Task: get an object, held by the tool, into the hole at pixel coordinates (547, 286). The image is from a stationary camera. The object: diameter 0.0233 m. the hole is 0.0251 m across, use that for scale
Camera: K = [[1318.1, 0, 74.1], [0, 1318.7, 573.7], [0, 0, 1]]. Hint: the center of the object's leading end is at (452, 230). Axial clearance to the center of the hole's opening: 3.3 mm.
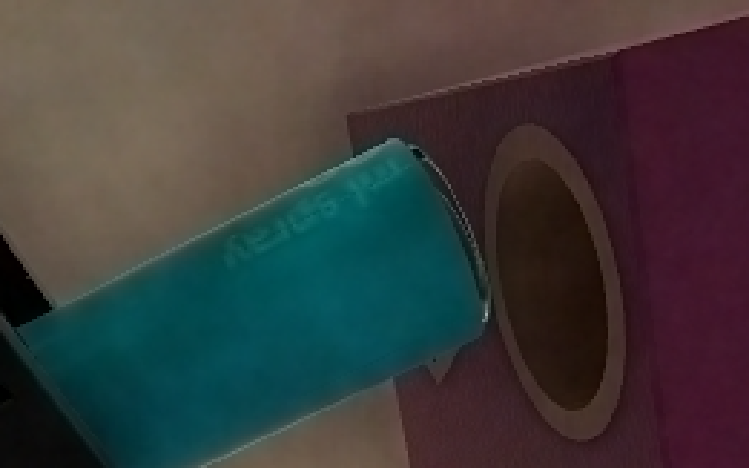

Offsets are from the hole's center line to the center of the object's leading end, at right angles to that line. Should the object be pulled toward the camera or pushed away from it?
pulled
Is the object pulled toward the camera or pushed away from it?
pushed
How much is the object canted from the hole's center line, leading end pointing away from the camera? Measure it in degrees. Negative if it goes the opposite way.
-8
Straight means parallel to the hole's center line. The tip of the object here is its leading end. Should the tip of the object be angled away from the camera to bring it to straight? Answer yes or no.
yes
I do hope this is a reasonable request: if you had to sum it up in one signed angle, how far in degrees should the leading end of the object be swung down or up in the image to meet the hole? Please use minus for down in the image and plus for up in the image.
-11°
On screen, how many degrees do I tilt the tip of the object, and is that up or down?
11°, down
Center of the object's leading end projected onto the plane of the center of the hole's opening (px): (481, 222)
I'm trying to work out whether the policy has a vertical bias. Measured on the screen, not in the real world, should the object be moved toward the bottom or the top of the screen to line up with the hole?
Bottom
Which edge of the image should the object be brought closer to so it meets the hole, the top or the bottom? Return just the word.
bottom
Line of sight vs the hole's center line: 68°
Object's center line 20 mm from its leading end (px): (283, 313)
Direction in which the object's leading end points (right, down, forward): [0.89, -0.42, -0.16]
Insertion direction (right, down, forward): [0.97, -0.25, 0.00]
